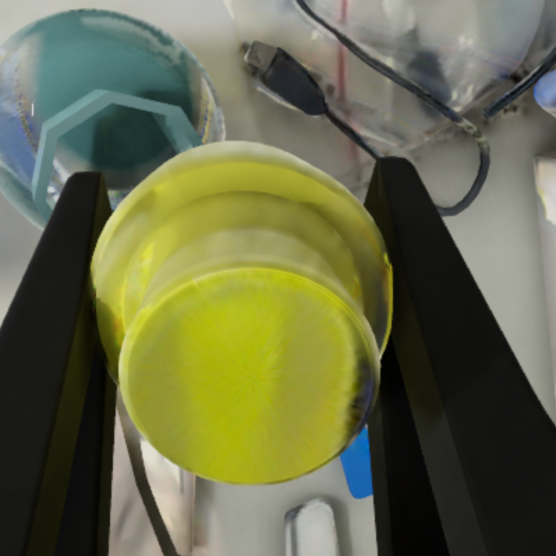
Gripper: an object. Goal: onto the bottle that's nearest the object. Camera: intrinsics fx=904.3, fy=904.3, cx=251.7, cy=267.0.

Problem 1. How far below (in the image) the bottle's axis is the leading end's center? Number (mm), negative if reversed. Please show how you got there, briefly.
Leading end at x=237, y=265, bottle at x=127, y=185
Gap along the axis ≈ 14.1 mm
Pushed straight on, it lands at x=212, y=245
Its miss has a component of 62.8 px toward the bottom of the picture
Scale that way ≈ 7.65 px/mm
Offset = 62.8 / 7.65 = 8.2 mm
Final answer: +8.2
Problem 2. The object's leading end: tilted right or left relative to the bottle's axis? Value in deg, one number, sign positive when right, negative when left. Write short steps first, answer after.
Leading end at x=237, y=265
30 mm back along its center line: x=243, y=321
If it were straight, that would be at x=316, y=333
The difference has a component of 71.4 px left
At about 11.36 px/mm, that's 71.4 / 11.36 = 6.3 mm
Its back end leans asin(6.3 / 30) = 12° that way, so its leading end points right
Final answer: +12
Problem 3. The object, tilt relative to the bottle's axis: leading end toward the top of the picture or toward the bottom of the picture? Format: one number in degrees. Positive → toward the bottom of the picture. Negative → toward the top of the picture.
+3
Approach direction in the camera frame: [-0.24, -0.20, 0.95]
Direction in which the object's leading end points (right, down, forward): [-0.03, -0.16, 0.99]
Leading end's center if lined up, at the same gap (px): x=142, y=199
